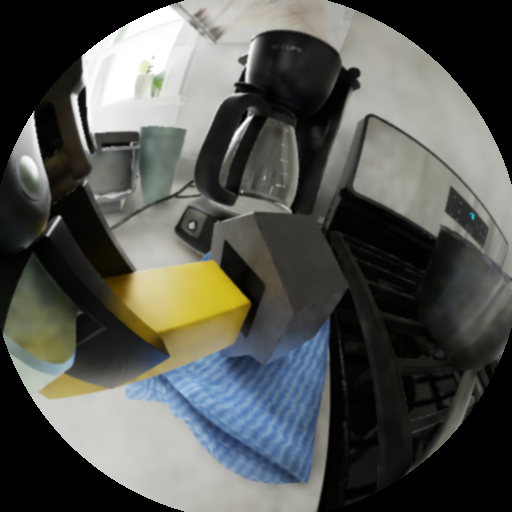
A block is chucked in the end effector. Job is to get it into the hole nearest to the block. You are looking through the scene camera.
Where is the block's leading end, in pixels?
[223, 303]
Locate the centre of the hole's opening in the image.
[234, 289]
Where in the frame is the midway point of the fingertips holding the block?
[120, 323]
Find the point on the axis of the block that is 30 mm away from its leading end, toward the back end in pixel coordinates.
[153, 323]
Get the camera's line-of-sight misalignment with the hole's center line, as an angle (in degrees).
64°
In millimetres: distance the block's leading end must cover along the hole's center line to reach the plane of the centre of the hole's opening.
5.9 mm
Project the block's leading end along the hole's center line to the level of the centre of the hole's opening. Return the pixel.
[236, 299]
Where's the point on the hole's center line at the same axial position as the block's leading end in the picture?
[222, 292]
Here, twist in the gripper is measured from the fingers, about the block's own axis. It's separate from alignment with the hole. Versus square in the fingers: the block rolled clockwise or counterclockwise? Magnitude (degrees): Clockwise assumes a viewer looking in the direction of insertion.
Clockwise, 2°
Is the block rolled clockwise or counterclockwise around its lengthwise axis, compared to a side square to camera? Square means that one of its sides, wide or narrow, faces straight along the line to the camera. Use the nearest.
Counterclockwise
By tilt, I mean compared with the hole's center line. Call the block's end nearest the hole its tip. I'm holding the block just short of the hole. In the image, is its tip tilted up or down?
Up
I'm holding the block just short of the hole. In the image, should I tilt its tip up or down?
Down
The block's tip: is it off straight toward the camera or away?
Away, by 9°.
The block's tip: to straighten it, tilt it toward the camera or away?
Toward, by 9°.
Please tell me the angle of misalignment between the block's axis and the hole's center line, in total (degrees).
9°
